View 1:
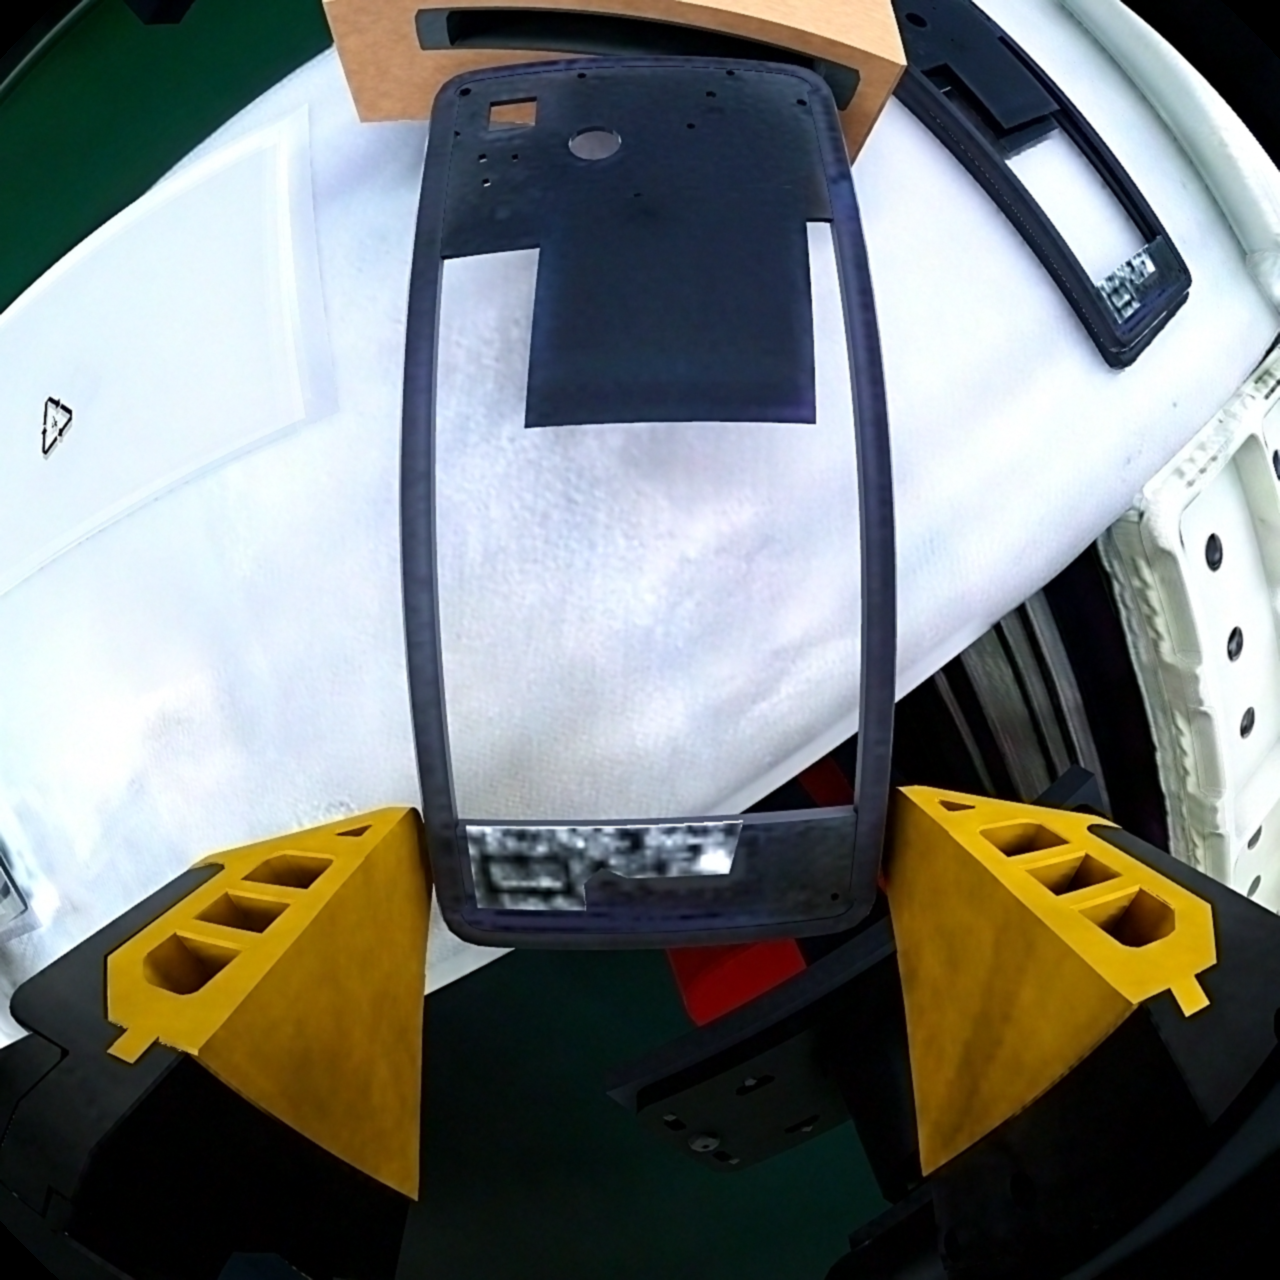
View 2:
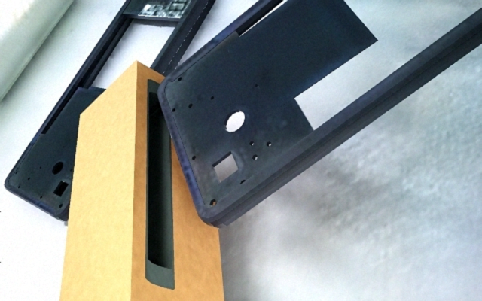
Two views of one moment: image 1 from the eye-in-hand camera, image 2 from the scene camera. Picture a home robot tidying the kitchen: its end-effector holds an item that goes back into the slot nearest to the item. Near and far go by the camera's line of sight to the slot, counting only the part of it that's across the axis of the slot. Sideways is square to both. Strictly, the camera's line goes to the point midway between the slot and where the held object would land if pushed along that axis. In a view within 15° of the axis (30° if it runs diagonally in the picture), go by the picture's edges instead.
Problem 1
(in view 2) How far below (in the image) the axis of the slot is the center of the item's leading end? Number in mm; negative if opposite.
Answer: -0.4
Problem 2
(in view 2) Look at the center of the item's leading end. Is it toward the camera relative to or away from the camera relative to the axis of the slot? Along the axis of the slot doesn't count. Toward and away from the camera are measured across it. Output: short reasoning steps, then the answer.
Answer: View 2: leading end at (179, 153), slot at (159, 170)
View 1: leading end at (632, 64), slot at (630, 37)
Let g be the gap along the axis, d the offset away from view 2's camera, and s the offset downward in view 2
s ≈ -0.4 mm
In view 2 it looks 9.4 mm out along the axis: 0.78 g + 0.63 d = 9.4
In view 1 it looks 2.7 mm across the axis (right is positive): 0.92 d - 0.38 s = 2.7
Solving: g = 9.8 mm, d = 2.8 mm
Answer: away
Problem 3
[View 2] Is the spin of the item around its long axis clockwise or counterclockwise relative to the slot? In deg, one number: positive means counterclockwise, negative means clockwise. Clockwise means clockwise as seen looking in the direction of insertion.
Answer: 4
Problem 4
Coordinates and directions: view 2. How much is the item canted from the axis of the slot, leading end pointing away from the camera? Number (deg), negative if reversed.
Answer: -17
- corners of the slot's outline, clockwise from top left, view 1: (444, 11), (829, 63), (814, 98), (449, 46)
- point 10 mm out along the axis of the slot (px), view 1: (620, 57)
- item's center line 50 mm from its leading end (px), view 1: (640, 262)
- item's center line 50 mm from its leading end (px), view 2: (288, 68)
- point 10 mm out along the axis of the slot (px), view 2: (176, 157)
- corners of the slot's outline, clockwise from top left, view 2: (149, 89), (168, 100), (172, 270), (147, 262)
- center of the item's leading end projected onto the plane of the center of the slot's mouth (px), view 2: (162, 166)
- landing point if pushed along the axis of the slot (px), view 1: (642, 45)
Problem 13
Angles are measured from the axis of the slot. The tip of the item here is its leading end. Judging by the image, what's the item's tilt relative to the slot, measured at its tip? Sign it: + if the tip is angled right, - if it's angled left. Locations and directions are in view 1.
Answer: -16°
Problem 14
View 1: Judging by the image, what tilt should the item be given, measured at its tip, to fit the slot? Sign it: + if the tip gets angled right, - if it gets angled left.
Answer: 16°
